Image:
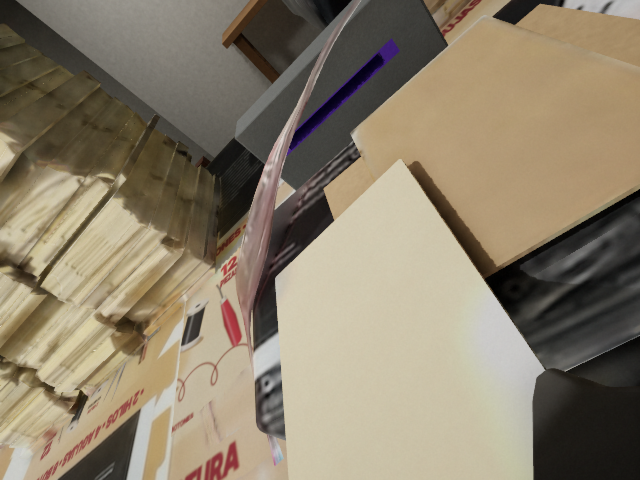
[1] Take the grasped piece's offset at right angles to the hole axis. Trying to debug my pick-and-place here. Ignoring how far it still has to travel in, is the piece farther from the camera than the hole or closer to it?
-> Farther
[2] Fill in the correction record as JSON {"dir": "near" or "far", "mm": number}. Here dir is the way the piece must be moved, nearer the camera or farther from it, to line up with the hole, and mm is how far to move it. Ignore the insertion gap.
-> {"dir": "near", "mm": 3.7}
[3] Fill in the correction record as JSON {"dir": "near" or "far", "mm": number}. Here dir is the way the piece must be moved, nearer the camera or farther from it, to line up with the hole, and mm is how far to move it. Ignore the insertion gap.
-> {"dir": "near", "mm": 3.7}
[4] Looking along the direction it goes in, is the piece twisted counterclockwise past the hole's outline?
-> Yes.
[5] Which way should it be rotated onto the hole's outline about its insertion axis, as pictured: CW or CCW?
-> CW
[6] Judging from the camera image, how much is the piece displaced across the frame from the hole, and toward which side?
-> 18.3 mm toward the left
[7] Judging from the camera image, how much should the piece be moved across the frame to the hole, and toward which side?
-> 18.3 mm toward the right
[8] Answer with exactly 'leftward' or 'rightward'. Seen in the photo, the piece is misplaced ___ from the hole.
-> leftward
